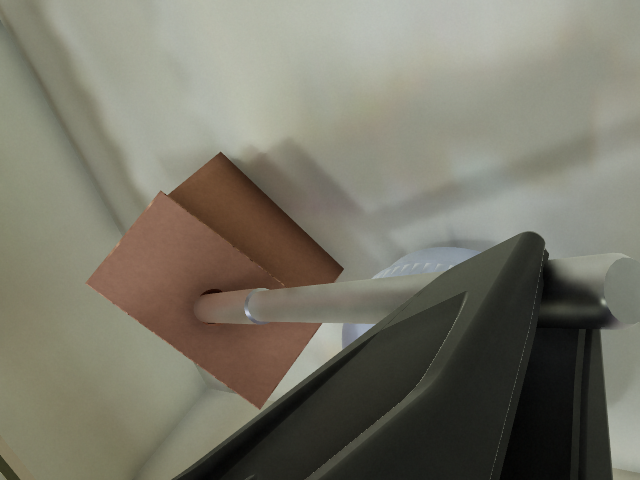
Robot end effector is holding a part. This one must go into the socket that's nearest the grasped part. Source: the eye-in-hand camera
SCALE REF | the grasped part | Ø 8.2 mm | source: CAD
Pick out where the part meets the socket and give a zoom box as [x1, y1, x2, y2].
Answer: [140, 260, 240, 360]
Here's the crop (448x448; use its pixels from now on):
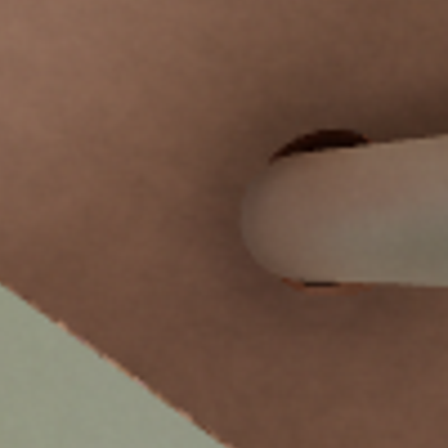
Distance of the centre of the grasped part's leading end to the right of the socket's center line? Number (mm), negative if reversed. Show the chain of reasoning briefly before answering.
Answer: Leading end at (302, 217), socket at (334, 213)
Gap along the axis ≈ 1.1 mm
Pushed straight in, it lands at (301, 216)
Its miss has a component of 33.0 px left
Scale that way ≈ 15.36 px/mm
Offset = 33.0 / 15.36 = 2.1 mm
Final answer: -2.1
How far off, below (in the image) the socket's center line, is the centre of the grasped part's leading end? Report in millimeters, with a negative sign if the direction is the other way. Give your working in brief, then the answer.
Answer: Leading end at (302, 217), socket at (334, 213)
Gap along the axis ≈ 1.1 mm
Pushed straight in, it lands at (301, 216)
Its miss has a component of 2.4 px toward the bottom of the picture
Scale that way ≈ 15.24 px/mm
Offset = 2.4 / 15.24 = 0.2 mm
Final answer: +0.2
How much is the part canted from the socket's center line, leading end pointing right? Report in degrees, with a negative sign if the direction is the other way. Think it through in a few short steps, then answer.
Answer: Leading end at (302, 217)
30 mm back along its center line: (434, 211)
If it were straight, that would be at (332, 242)
The difference has a component of 101.8 px right
At about 18.02 px/mm, that's 101.8 / 18.02 = 5.6 mm
Its tail end leans asin(5.6 / 30) = 11° that way, so its leading end points left
Final answer: -11
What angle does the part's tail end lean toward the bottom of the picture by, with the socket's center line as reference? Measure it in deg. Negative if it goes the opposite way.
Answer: -3
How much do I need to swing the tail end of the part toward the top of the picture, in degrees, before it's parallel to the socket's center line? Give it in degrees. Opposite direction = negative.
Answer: -3
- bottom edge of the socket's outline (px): (333, 298)
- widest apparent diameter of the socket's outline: 172 px
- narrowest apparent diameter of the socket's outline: 166 px
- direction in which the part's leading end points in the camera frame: [-0.40, 0.10, 0.91]
